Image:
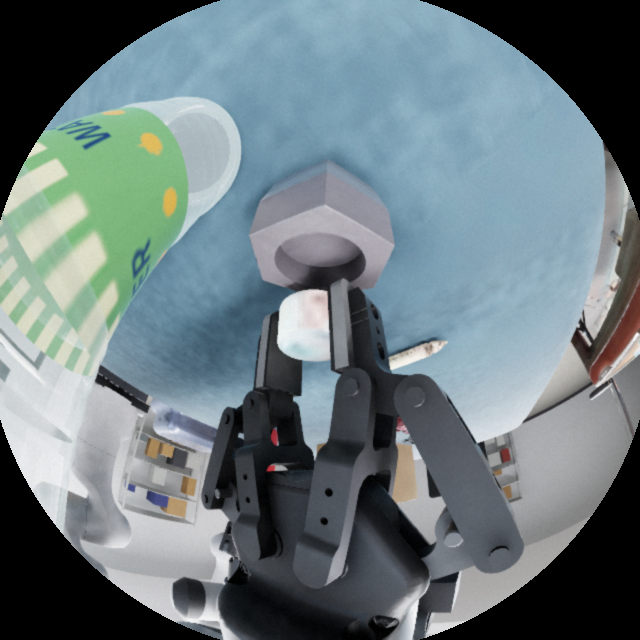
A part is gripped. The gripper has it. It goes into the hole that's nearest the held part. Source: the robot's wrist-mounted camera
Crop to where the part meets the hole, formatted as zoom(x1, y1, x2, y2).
zoom(240, 190, 420, 370)
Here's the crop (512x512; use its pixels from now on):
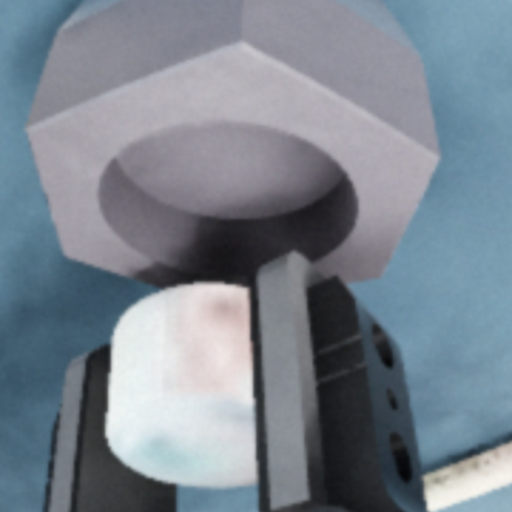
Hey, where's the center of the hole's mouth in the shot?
(227, 211)
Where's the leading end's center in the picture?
(211, 341)
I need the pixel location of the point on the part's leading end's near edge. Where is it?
(214, 278)
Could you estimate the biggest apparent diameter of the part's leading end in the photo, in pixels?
195
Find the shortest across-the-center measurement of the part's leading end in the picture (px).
112
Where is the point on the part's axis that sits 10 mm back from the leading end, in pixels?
(210, 395)
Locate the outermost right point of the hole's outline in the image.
(357, 222)
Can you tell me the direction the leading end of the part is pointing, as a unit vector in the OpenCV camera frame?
[0.01, -0.84, 0.54]
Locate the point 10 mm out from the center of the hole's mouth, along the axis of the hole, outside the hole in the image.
(223, 273)
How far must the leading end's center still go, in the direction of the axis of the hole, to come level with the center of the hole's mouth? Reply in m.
0.0089 m
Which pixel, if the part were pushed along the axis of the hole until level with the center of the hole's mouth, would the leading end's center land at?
(215, 293)
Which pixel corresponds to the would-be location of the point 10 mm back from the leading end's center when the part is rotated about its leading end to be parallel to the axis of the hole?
(208, 399)
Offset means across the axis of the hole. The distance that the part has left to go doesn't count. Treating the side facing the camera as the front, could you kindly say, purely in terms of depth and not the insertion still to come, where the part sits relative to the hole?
Behind it
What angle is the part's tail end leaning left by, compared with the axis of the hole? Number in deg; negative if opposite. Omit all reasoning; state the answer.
-2
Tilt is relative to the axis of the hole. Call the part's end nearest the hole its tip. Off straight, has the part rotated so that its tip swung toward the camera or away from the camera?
Away from the camera
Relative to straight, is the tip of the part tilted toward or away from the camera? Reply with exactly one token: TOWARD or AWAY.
AWAY
